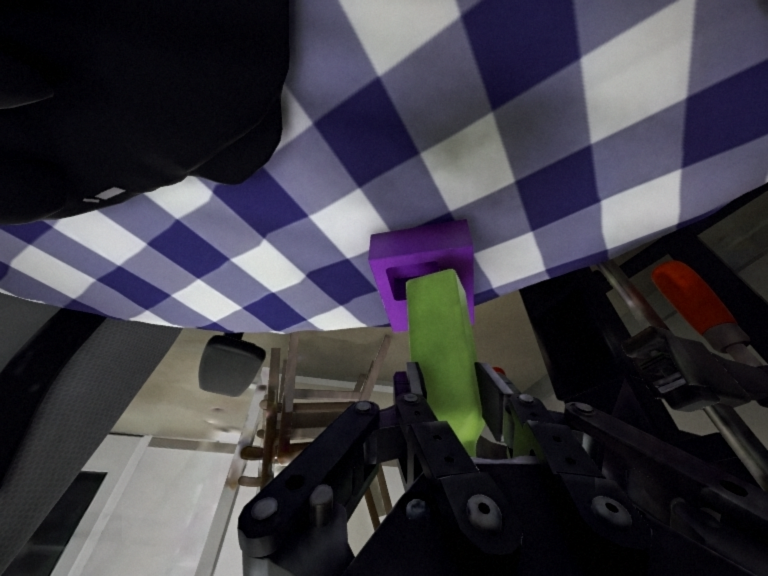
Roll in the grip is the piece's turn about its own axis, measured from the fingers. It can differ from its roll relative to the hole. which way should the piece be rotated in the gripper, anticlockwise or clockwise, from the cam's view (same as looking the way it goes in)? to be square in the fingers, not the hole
clockwise

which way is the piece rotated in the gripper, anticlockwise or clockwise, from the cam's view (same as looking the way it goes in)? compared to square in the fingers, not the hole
anticlockwise

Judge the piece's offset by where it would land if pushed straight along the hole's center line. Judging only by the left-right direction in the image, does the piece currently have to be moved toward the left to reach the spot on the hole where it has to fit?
Yes

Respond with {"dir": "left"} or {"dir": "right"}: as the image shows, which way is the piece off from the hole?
{"dir": "right"}

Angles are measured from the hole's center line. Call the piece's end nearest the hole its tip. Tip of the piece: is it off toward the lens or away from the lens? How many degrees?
Toward the lens, 11.4°

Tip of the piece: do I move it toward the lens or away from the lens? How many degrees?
Away from the lens, 11.4°

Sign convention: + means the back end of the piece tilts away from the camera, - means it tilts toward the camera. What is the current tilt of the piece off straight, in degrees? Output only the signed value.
+11.4

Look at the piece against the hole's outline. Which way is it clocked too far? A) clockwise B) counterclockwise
B

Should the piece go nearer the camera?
No

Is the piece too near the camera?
Yes
